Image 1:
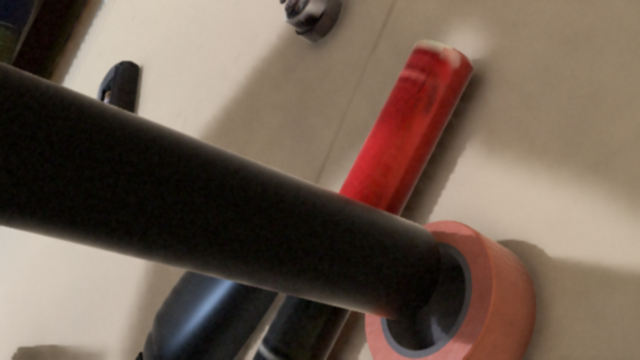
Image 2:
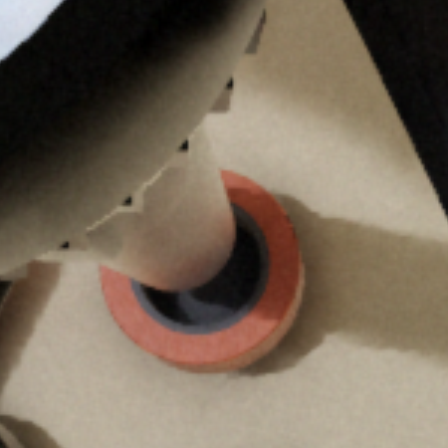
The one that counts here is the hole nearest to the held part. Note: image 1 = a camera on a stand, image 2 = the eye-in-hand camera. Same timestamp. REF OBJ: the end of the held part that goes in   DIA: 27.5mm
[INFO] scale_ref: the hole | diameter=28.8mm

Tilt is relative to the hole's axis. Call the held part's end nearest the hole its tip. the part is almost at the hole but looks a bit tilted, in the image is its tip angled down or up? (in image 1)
its tip is angled up.

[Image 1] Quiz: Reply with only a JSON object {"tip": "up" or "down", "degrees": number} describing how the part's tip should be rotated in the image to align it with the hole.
{"tip": "down", "degrees": 6.1}

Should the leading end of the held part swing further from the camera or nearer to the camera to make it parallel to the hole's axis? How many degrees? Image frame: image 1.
6.7° nearer

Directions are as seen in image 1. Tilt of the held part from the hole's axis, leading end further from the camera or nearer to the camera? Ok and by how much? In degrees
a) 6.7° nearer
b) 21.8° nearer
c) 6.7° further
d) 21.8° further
c

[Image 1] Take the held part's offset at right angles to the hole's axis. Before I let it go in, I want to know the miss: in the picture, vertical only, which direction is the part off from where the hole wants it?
Up

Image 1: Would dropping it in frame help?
Yes

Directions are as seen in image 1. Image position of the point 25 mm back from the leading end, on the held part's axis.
(339, 250)

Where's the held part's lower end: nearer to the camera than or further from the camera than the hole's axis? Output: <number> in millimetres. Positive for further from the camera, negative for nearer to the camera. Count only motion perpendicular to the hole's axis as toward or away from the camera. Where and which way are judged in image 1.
7.2

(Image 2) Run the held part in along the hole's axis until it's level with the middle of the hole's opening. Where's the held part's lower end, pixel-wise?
(177, 235)

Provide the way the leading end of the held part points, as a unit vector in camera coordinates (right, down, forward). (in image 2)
[0.11, 0.14, 0.98]

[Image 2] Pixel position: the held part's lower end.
(175, 231)

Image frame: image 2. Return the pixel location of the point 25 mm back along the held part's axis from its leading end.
(166, 221)

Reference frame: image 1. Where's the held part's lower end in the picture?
(402, 270)

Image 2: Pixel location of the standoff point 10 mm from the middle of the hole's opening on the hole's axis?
(193, 255)

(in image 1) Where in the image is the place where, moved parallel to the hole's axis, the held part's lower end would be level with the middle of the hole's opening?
(414, 276)

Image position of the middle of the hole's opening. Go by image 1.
(423, 298)

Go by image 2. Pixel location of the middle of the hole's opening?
(198, 264)

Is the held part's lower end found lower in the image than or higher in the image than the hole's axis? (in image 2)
higher

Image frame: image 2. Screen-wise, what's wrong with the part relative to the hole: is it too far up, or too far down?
It's too far up on the screen.

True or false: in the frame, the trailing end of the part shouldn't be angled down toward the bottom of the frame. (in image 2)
True

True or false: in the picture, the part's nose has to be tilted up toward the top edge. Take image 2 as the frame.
False
